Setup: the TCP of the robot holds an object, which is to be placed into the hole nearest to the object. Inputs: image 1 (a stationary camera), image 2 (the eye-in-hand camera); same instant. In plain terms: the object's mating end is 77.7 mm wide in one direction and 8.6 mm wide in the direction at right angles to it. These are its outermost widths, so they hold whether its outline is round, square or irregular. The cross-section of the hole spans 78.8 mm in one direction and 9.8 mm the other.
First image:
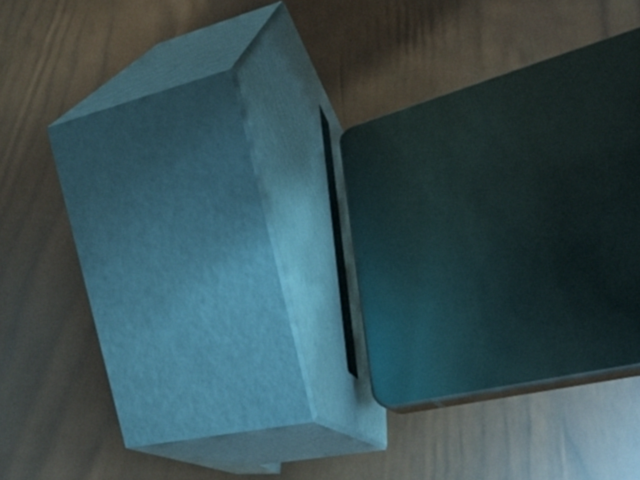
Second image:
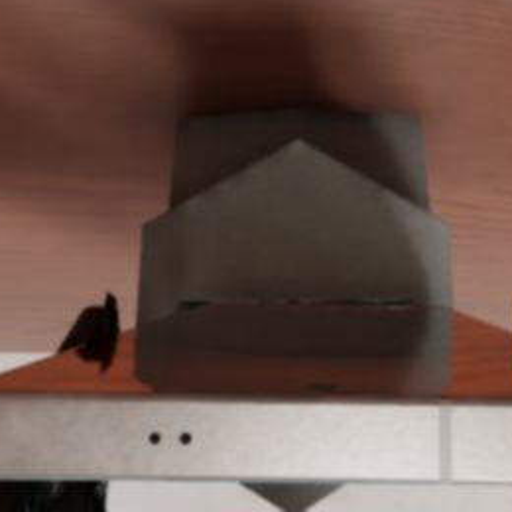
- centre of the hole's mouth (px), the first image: [336, 227]
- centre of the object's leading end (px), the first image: [357, 257]
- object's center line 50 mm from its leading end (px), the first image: [565, 203]
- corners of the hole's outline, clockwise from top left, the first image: [318, 102], [328, 122], [358, 380], [347, 371]
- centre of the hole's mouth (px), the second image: [296, 315]
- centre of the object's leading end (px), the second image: [326, 316]
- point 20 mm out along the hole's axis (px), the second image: [293, 314]
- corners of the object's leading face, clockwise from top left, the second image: [213, 301], [439, 304], [440, 331], [211, 328]
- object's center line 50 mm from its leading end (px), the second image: [326, 331]
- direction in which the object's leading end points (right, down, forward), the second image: [-0.02, 0.18, 0.98]
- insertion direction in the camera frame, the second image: [-0.03, 0.26, 0.96]
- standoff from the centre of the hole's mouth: 5 mm
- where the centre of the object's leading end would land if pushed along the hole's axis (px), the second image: [326, 316]
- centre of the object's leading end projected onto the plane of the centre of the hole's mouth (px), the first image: [340, 261]
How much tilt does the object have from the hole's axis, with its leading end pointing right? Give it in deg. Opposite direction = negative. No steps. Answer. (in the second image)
0
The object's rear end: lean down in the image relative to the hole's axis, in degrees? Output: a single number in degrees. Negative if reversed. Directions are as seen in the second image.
5
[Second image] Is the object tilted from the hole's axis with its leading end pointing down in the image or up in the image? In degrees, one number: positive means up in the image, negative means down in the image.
5
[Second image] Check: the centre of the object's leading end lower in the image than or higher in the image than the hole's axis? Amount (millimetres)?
0 mm
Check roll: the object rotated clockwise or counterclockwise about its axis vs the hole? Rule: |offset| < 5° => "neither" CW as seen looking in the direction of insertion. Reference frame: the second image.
neither
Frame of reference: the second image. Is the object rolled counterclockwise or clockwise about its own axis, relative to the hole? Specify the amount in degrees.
clockwise, 1°
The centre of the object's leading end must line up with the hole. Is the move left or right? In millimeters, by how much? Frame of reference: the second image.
left, 10 mm
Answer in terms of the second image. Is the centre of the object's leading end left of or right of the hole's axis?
right
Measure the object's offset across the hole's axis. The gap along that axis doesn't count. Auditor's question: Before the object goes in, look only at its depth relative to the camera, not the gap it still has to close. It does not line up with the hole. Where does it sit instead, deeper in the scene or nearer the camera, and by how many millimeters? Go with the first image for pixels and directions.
Nearer the camera, 5 mm
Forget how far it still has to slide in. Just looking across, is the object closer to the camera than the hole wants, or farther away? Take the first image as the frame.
closer
